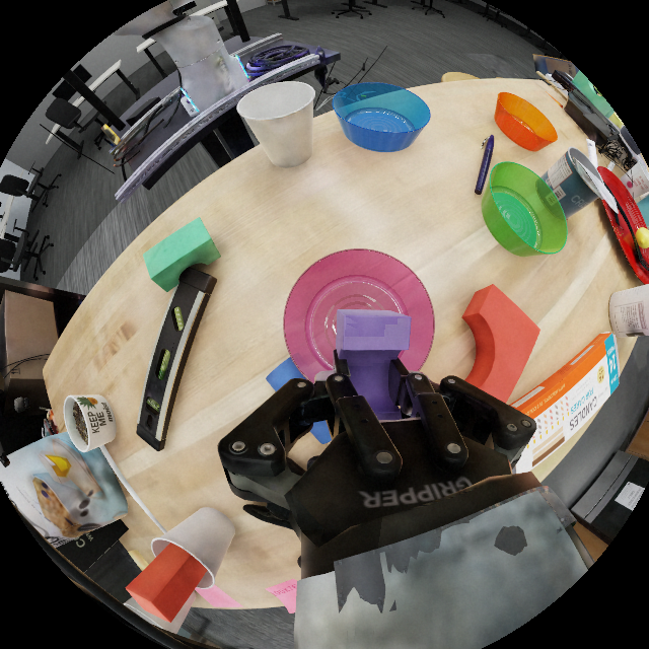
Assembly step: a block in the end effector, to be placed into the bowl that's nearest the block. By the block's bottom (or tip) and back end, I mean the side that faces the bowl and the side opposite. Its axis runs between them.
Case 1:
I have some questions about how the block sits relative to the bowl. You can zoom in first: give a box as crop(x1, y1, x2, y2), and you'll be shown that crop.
crop(180, 200, 520, 540)
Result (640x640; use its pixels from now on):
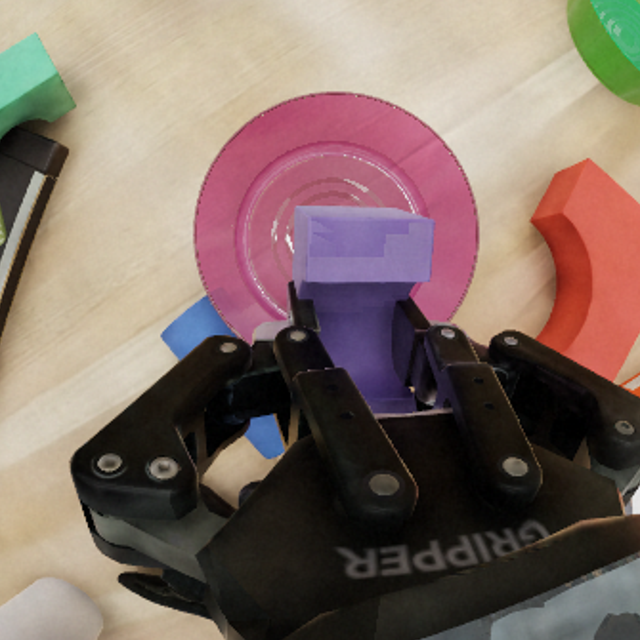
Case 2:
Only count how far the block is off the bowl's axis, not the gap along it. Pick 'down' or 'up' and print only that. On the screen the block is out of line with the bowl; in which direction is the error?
down
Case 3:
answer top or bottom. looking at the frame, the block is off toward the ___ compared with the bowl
bottom
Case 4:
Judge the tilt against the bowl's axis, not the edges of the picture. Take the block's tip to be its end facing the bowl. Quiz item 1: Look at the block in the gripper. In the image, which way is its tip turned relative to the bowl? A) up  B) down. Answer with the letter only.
A
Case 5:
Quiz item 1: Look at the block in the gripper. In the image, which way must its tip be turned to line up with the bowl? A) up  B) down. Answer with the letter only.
B
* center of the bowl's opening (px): (338, 229)
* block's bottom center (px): (341, 307)
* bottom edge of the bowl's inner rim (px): (338, 374)
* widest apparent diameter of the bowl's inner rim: 282 px
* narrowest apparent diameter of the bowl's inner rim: 277 px
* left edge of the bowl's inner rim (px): (195, 230)
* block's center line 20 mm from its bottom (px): (352, 324)
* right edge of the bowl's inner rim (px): (477, 228)
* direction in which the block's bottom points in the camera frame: [-0.05, -0.14, 0.99]
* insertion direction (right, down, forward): [0.09, 0.09, 0.99]
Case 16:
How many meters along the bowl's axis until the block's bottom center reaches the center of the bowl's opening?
Can't tell exactly from nearly end-on: about 0.0070 to 0.0260 m. A look from the side would help.
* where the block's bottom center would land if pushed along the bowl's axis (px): (339, 305)
